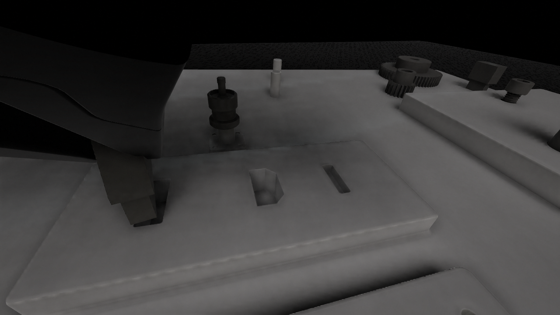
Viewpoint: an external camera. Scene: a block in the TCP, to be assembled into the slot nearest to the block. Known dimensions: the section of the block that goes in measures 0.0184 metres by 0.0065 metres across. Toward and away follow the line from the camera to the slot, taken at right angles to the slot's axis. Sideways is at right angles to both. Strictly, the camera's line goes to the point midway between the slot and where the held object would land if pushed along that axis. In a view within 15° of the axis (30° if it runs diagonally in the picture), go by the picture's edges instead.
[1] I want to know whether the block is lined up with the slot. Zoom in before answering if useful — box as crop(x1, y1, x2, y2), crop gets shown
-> crop(50, 140, 170, 260)
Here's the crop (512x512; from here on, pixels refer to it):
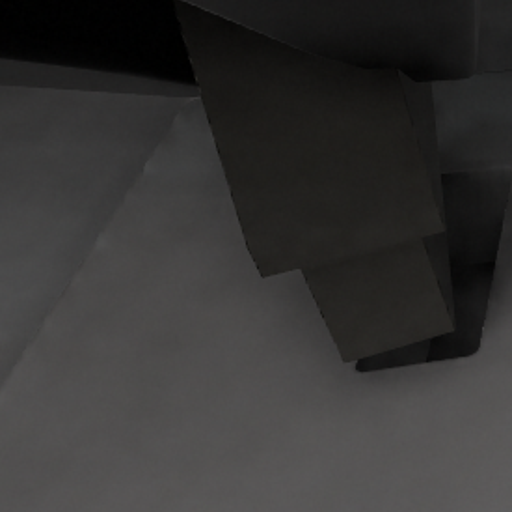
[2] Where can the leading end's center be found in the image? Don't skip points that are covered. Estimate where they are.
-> (397, 256)
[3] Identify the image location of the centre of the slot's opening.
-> (442, 256)
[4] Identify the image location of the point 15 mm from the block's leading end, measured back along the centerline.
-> (332, 84)
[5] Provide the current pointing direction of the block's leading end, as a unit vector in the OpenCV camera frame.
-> [-0.06, 0.84, 0.55]
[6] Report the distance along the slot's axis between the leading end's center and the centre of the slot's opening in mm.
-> 1.8 mm
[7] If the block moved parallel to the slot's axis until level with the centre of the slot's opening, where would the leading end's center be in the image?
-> (404, 273)
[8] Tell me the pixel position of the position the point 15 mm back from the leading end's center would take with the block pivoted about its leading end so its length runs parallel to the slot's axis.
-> (328, 91)
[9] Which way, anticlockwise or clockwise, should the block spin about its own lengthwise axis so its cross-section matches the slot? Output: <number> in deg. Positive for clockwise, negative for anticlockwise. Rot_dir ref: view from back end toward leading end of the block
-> +13
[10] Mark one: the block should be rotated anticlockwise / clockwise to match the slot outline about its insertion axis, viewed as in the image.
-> clockwise
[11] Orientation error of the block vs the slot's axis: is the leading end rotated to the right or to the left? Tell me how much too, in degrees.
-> left, 1°
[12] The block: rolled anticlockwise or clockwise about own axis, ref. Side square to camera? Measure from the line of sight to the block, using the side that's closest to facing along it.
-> clockwise
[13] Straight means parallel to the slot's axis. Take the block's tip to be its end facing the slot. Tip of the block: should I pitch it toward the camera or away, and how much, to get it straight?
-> Away, 3°
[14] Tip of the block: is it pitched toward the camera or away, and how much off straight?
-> Toward, 3°
